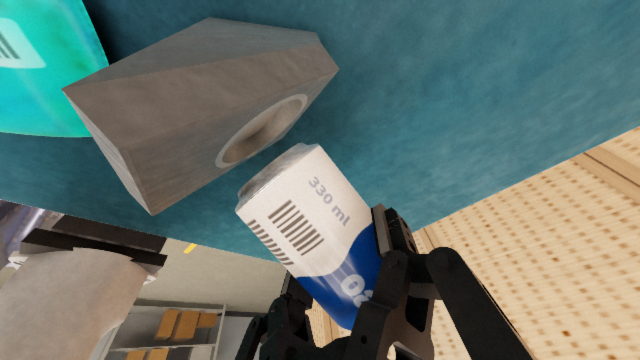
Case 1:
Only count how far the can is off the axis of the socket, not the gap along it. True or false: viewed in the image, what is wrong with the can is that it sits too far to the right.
False
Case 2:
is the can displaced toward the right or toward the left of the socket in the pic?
toward the left
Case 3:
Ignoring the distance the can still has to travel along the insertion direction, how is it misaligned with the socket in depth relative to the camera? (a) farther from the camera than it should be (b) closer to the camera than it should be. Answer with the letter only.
b
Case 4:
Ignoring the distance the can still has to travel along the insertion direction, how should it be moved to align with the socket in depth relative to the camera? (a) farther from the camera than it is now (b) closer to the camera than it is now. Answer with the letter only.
a
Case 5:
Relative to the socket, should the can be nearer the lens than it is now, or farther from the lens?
Farther
